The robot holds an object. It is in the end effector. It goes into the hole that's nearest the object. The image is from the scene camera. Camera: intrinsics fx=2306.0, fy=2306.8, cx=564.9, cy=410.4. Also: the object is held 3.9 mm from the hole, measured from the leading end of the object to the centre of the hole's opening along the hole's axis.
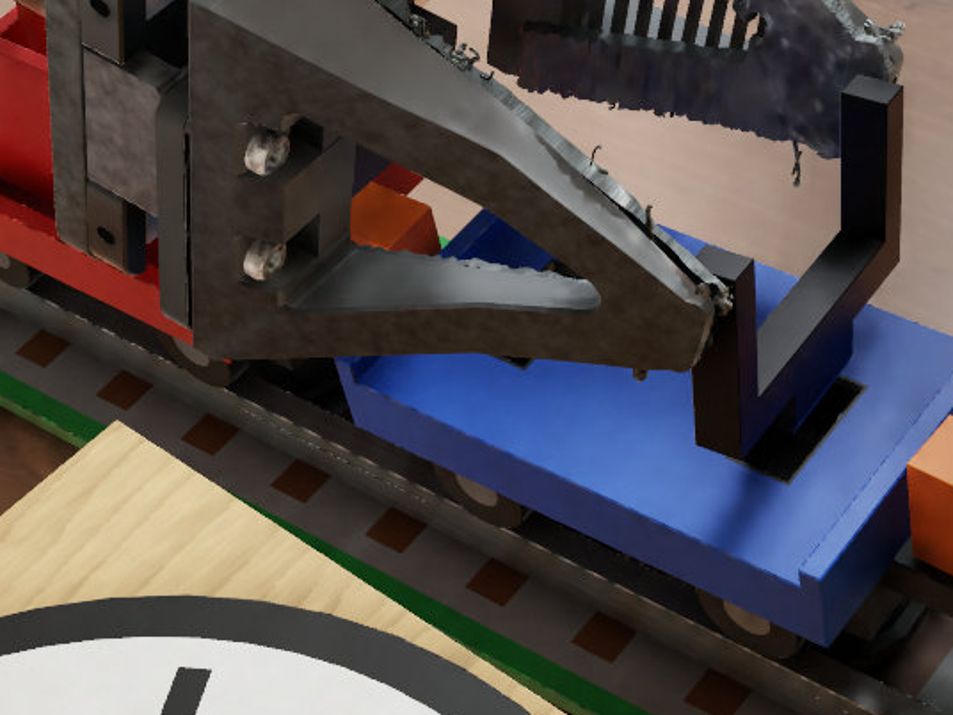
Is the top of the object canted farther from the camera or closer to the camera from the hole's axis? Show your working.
Leading end at [802, 393]
30 mm back along its center line: [800, 242]
If it were straight, that would be at [787, 257]
The difference has a component of 14.3 px farther from the camera
At about 4.61 px/mm, that's 14.3 / 4.61 = 3.1 mm
Its top leans asin(3.1 / 30) = 6° that way, so its leading end points closer to the camera
Answer: farther
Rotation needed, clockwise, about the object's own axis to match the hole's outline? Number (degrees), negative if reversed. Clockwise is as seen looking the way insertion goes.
5
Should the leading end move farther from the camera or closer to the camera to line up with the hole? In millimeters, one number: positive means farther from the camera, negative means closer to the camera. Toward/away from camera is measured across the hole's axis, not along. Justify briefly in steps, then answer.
Leading end at [802, 393], hole at [797, 421]
Gap along the axis ≈ 3.9 mm
Pushed straight in, it lands at [804, 410]
Its miss has a component of 10.7 px farther from the camera
Scale that way ≈ 4.64 px/mm
Offset = 10.7 / 4.64 = 2.3 mm
Answer: -2.3
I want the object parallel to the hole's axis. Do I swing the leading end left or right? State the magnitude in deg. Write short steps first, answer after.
Leading end at [802, 393]
30 mm back along its center line: [800, 242]
If it were straight, that would be at [787, 257]
The difference has a component of 14.9 px right
At about 6.73 px/mm, that's 14.9 / 6.73 = 2.2 mm
Its top leans asin(2.2 / 30) = 4° that way, so its leading end points left
Answer: right, 4°
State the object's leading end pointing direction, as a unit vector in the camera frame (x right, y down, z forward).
[0.08, 0.75, 0.66]
